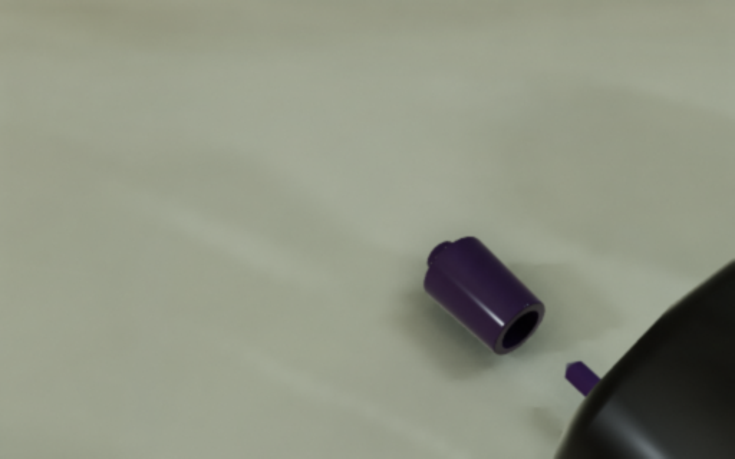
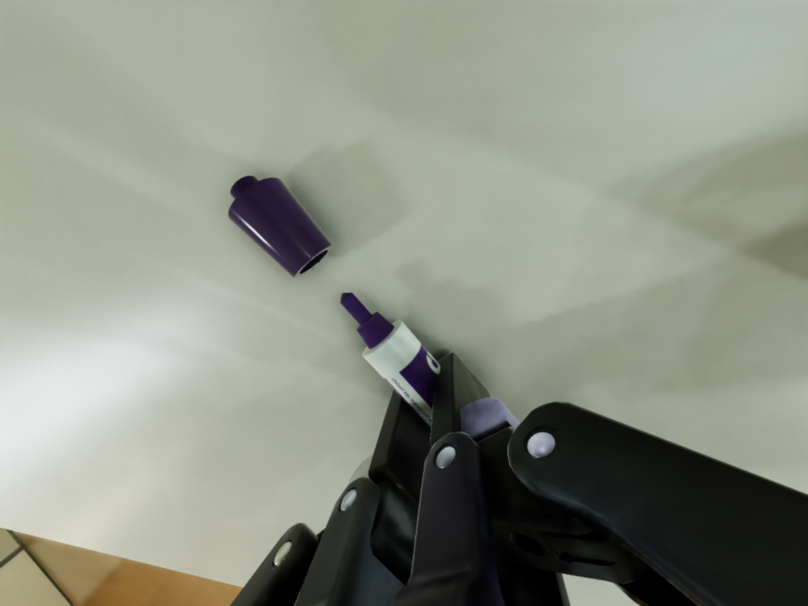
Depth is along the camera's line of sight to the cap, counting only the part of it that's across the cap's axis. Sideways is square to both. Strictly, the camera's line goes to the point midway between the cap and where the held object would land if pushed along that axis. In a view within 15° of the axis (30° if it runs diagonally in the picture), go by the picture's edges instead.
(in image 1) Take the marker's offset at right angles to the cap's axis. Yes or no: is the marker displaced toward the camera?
Yes

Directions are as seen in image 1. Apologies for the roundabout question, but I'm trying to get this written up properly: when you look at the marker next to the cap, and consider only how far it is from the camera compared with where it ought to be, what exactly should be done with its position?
Move it farther from the camera

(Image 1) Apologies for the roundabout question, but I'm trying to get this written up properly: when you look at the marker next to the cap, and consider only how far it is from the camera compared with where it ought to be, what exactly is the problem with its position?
It's too close to the camera

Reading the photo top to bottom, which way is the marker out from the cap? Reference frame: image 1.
Toward the top

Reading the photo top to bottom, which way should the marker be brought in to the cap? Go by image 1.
Toward the bottom

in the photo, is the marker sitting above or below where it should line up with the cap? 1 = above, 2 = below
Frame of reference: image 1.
1
